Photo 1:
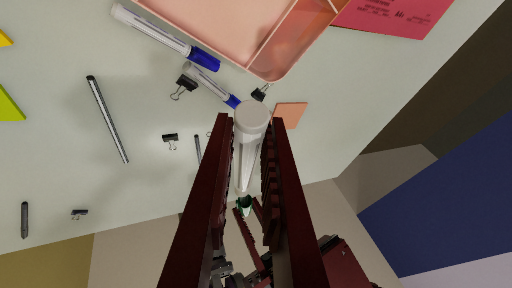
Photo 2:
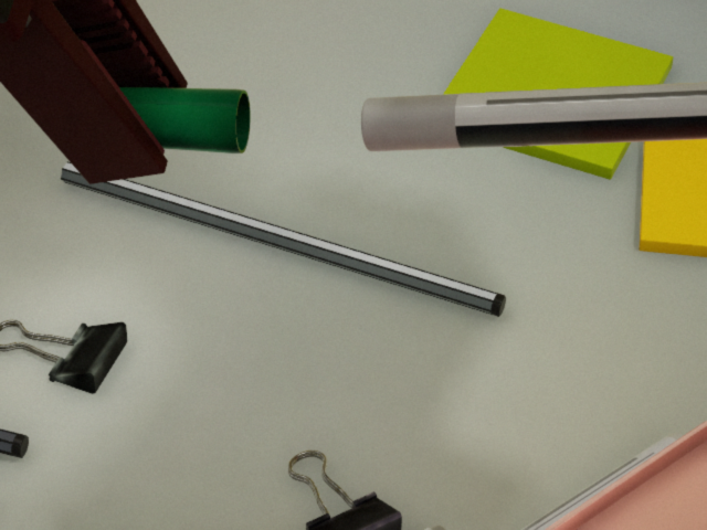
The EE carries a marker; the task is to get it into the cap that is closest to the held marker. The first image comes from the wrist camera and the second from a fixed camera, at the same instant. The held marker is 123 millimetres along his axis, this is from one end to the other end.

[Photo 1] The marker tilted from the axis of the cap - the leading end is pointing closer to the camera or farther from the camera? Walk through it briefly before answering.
If it were straight, the marker would be seen about 20° from end-on
It's seen about 13° from end-on
Its rear end leans 20 - 13 = 7° closer to the camera, so its leading end points farther from the camera
Answer: Farther
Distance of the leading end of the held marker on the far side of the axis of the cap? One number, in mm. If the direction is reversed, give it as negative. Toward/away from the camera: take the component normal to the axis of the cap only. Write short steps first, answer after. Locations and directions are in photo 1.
Photo 1: leading end at (241, 190), cap at (244, 200)
Photo 2: leading end at (367, 125), cap at (243, 121)
Let g be the gap along the axis, d the offset away from photo 1's camera, and s the offset to the right in photo 1
s ≈ -2.3 mm
In photo 1 it looks 9.4 mm out along the axis: 0.29 g + 0.96 d + 0.02 s = 9.4
In photo 2 it looks 30.9 mm out along the axis: 0.97 g + 0.1 d - 0.2 s = 30.9
Solving: g = 31.3 mm, d = 0.4 mm
Answer: +0.4
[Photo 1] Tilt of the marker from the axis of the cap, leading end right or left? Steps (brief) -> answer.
Leading end at (241, 190)
50 mm back along its center line: (244, 173)
If it were straight, that would be at (239, 166)
The difference has a component of 3.8 px right
At about 1.43 px/mm, that's 3.8 / 1.43 = 2.7 mm
Its rear end leans asin(2.7 / 50) = 3° that way, so its leading end points left
Answer: Left
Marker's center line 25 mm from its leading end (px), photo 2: (465, 120)
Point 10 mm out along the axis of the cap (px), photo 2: (282, 123)
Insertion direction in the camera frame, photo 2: [-0.98, -0.05, 0.17]
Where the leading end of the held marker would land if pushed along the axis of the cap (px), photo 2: (245, 119)
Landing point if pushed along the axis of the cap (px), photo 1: (242, 200)
